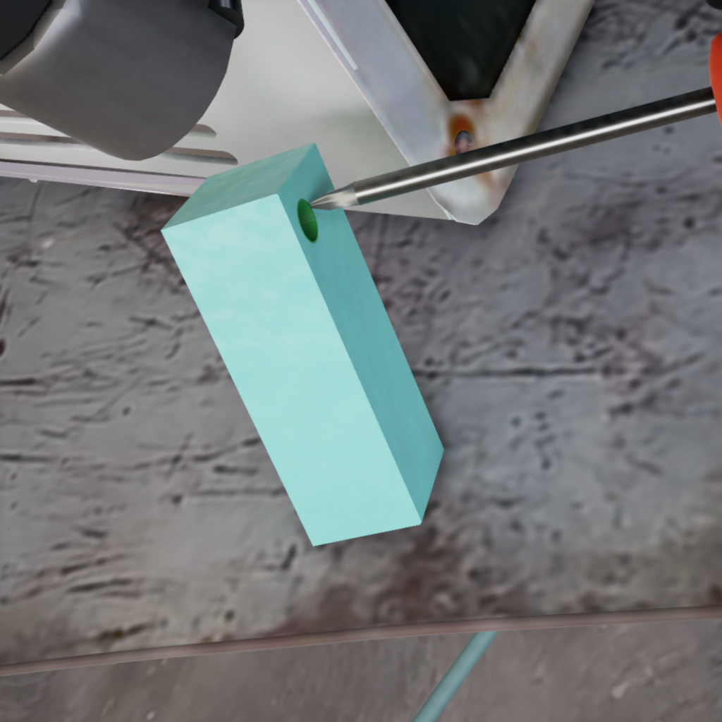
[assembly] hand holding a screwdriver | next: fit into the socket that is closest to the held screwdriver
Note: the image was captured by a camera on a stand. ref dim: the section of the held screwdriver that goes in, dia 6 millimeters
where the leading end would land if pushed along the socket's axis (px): (307, 206)
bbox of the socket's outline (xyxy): [298, 200, 317, 241]
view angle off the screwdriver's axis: 75 degrees
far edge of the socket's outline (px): (315, 218)
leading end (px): (311, 205)
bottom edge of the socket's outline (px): (313, 241)
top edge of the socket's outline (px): (301, 200)

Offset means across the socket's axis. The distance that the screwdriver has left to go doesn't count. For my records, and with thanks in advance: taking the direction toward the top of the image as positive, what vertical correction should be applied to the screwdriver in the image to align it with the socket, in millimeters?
-3 mm

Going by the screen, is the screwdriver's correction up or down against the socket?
The correction is down on the screen.
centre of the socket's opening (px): (307, 220)

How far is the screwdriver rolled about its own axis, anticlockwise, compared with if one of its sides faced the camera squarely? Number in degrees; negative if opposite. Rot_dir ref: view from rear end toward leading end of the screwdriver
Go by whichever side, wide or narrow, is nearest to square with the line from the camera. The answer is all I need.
5

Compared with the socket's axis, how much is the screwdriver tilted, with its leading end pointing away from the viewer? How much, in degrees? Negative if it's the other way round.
-6

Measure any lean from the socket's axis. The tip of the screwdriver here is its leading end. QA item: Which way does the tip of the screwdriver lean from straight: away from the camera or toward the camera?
The tip leans 6° toward the camera.
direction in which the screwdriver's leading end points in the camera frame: [-0.94, 0.22, 0.26]

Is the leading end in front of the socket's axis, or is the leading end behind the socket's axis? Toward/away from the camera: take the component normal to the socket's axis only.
behind

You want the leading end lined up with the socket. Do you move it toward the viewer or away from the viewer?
toward
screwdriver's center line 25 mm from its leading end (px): (409, 179)
